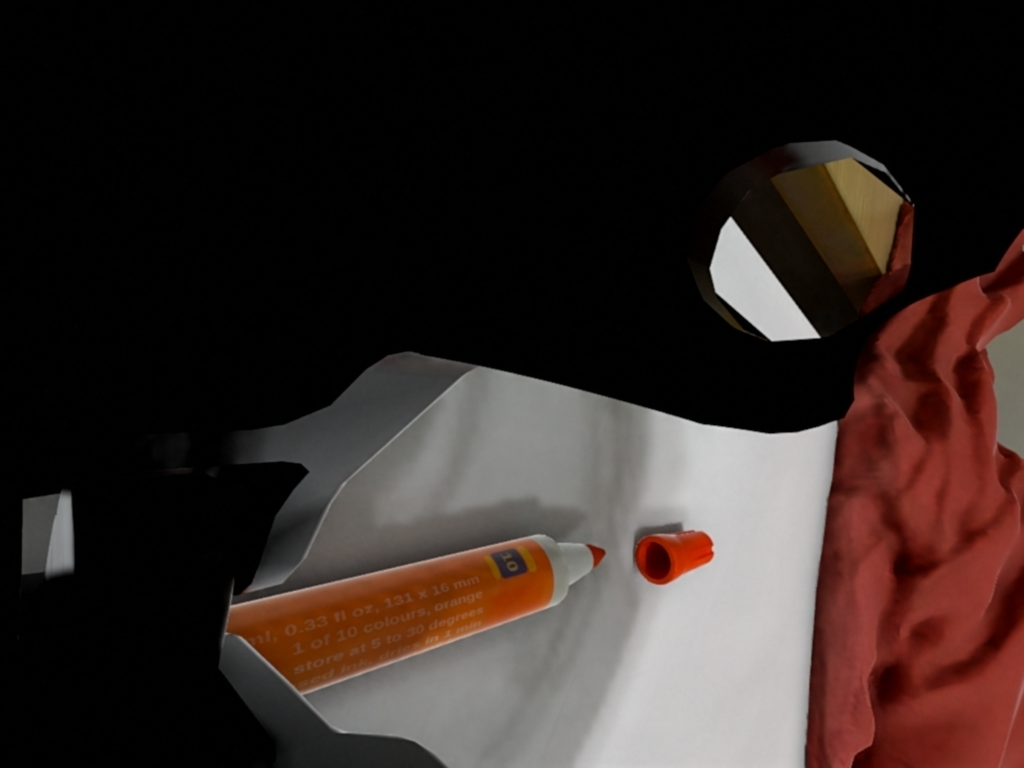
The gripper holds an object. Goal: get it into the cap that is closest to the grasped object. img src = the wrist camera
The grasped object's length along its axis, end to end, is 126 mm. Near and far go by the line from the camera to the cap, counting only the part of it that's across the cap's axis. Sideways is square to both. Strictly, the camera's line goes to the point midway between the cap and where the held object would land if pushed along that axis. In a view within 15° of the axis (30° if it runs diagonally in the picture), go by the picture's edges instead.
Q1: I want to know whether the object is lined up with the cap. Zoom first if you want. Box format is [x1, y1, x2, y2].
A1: [510, 420, 730, 640]
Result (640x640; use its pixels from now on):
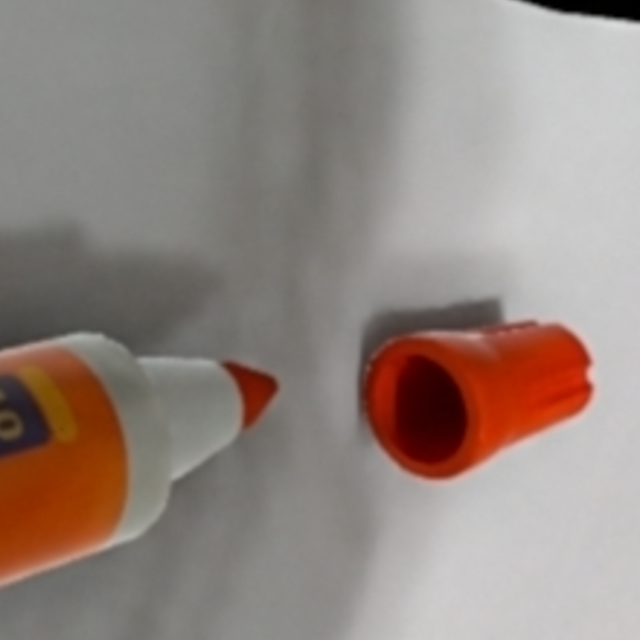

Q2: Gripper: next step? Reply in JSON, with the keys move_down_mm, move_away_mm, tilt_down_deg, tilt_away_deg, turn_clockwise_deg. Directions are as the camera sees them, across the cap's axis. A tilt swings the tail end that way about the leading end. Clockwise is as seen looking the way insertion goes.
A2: {"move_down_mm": 5.8, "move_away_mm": 5.4, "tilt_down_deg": -1, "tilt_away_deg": -3, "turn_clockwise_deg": 0}

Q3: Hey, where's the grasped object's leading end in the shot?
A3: [275, 383]

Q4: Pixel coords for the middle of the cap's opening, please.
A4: [419, 408]

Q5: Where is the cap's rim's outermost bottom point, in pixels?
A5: [438, 463]

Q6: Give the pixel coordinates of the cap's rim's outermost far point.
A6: [378, 419]

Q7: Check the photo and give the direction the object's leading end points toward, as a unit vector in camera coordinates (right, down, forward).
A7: [0.77, 0.02, 0.64]

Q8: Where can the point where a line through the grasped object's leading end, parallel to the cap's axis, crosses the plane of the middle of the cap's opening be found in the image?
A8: [441, 340]
